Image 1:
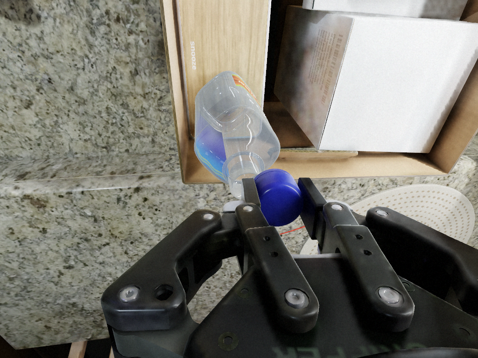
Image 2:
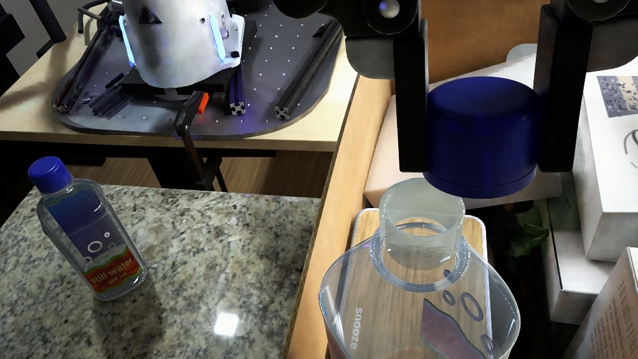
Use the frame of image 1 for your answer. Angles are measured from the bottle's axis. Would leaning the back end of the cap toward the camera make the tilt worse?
Yes
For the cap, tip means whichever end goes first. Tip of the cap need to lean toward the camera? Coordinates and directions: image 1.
Yes
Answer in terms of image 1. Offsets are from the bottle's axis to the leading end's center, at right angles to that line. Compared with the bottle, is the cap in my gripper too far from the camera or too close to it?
It's too close to the camera.
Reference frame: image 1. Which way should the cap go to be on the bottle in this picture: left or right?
left
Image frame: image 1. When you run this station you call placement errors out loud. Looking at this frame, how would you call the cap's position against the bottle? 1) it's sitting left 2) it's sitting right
2
